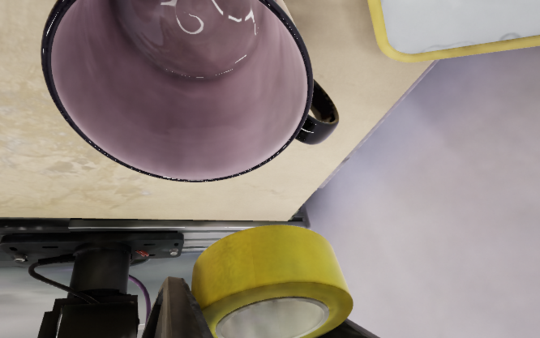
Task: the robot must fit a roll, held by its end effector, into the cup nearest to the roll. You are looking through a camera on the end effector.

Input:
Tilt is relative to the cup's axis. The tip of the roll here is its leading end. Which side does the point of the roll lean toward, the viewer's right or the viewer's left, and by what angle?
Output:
The viewer's right, 2.8°
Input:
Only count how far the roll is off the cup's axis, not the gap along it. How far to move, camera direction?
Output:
19.9 mm toward the camera.
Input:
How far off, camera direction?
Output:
19.9 mm too far from the camera.
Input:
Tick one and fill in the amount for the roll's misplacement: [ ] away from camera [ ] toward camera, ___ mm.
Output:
Away from camera, 19.9 mm
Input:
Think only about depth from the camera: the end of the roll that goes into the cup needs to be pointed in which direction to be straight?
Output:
Toward the camera
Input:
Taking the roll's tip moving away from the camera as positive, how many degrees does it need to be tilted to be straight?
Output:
-15.2°
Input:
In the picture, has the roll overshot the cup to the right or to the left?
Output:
It has overshot to the right.
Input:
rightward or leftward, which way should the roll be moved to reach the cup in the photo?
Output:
leftward
